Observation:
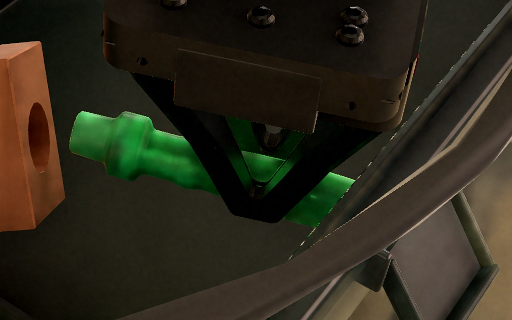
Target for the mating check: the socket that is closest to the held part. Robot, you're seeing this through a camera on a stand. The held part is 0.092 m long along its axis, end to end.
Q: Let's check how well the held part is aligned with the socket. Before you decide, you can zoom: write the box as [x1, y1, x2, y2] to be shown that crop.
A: [0, 40, 260, 300]
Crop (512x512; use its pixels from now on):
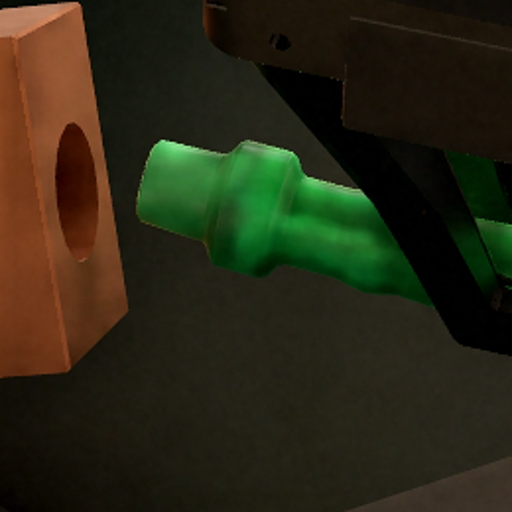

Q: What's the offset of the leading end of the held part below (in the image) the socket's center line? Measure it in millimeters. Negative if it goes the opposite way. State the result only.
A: -1
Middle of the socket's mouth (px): [77, 192]
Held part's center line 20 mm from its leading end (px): [278, 214]
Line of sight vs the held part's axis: 81°

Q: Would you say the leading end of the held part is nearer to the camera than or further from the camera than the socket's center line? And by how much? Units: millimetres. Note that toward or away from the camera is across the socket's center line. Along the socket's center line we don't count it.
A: 0 mm
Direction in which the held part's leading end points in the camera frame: [-0.97, -0.26, 0.02]
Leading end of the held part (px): [147, 179]

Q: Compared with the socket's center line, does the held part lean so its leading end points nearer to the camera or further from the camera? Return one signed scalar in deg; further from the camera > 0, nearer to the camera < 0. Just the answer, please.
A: -7

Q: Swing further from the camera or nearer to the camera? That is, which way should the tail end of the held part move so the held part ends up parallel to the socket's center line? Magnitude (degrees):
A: 7° nearer
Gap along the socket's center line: 11 mm
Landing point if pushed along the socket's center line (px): [76, 185]
